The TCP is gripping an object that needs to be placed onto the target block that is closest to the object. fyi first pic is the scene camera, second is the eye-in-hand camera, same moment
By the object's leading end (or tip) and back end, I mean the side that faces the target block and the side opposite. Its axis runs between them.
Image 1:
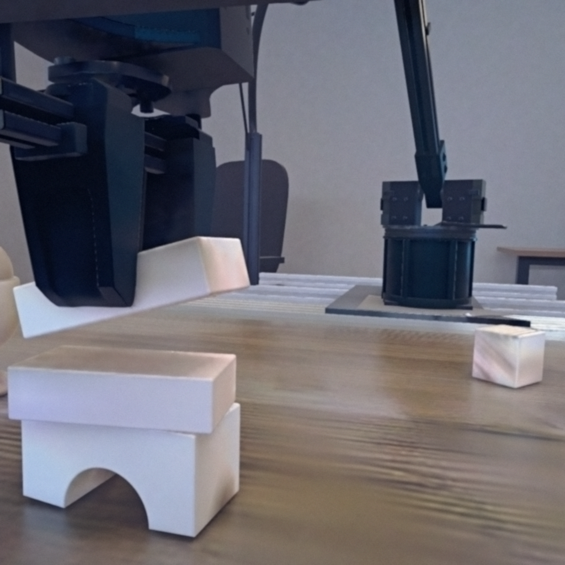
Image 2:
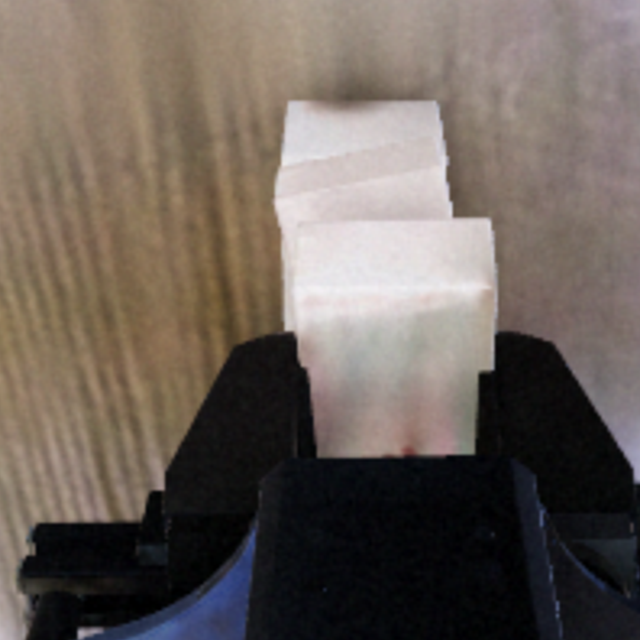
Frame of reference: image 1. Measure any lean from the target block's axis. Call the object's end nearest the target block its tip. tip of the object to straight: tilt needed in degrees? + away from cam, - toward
+10°
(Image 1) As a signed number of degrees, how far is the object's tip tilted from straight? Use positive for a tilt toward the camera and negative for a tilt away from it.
+10°
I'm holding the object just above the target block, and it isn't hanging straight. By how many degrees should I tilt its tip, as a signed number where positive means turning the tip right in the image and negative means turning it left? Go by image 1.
-12°
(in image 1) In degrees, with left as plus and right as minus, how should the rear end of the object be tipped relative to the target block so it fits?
-12°
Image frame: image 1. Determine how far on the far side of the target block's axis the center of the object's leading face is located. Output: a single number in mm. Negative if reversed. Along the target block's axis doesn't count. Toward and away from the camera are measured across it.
-2.9
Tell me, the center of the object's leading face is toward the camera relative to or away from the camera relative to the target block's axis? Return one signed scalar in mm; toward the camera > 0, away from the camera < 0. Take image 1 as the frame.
2.9
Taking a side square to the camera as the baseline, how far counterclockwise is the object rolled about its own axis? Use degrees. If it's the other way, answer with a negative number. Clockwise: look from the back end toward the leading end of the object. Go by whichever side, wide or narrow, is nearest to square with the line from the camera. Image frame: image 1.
-33
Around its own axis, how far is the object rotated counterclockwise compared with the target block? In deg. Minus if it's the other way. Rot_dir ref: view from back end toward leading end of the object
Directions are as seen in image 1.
-10
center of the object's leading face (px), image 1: (140, 312)
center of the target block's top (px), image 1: (128, 359)
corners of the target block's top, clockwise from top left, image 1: (4, 366), (61, 344), (237, 353), (213, 379)
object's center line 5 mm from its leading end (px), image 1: (136, 295)
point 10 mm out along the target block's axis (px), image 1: (128, 326)
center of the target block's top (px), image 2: (391, 335)
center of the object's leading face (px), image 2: (396, 356)
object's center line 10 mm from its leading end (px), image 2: (397, 402)
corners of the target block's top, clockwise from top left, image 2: (270, 200), (444, 165), (500, 457), (344, 483)
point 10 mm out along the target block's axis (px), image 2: (392, 364)
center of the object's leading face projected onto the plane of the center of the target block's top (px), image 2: (393, 313)
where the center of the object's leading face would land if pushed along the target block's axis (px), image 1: (140, 361)
